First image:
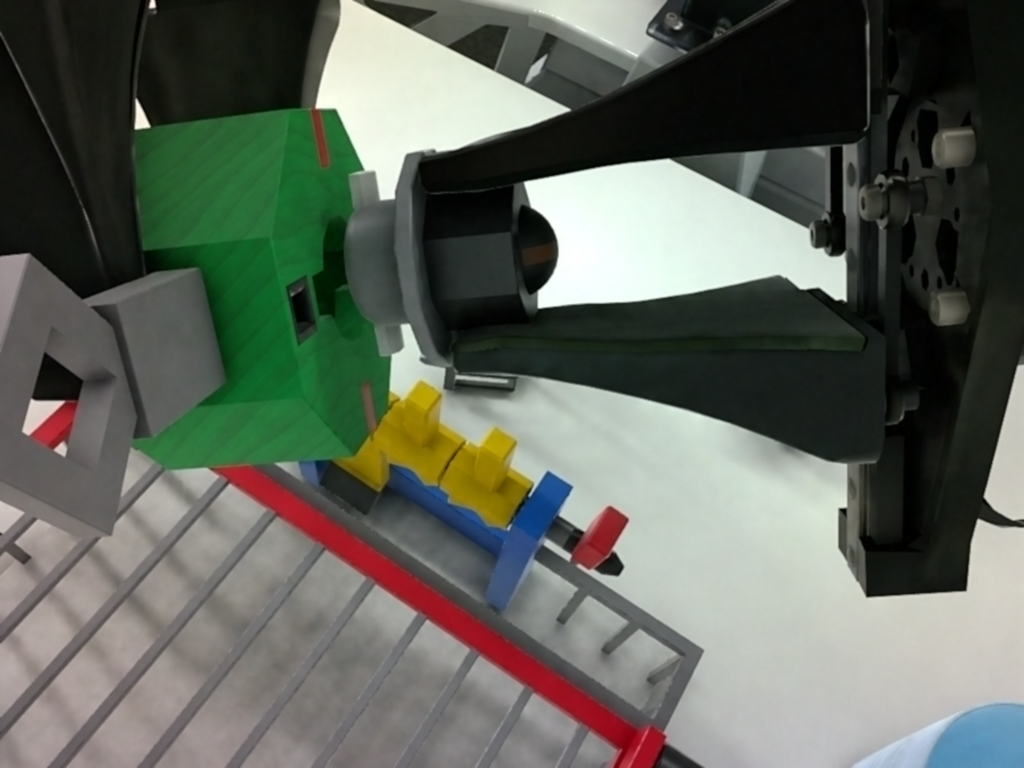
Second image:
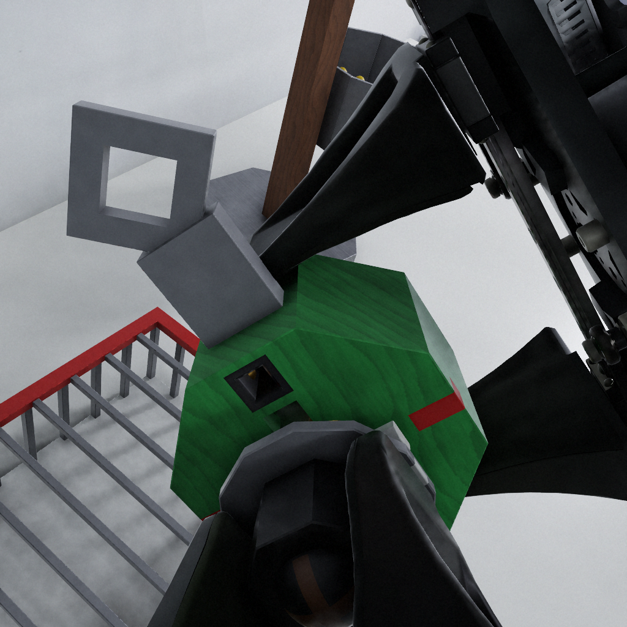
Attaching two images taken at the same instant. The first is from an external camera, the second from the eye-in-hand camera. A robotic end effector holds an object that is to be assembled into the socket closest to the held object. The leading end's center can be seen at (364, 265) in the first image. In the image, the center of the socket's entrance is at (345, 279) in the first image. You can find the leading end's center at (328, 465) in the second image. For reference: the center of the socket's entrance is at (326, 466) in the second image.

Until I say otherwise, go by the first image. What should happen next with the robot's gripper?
Swing the object's rear end 4° away from the camera, pivoting on its leading end. Move the object 2.3 mm down in the image and 4.7 mm away from the camera. Then push it straight in.
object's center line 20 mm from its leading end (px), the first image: (464, 256)
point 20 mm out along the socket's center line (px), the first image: (442, 269)
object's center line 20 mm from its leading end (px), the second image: (327, 534)
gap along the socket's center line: 5.8 mm
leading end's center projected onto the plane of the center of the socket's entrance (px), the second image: (327, 447)
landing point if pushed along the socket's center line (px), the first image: (336, 268)

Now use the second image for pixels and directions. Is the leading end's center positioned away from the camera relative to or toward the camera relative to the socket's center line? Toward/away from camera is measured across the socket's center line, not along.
toward

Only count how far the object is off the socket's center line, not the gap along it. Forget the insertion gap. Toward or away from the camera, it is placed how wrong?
Too much toward the camera
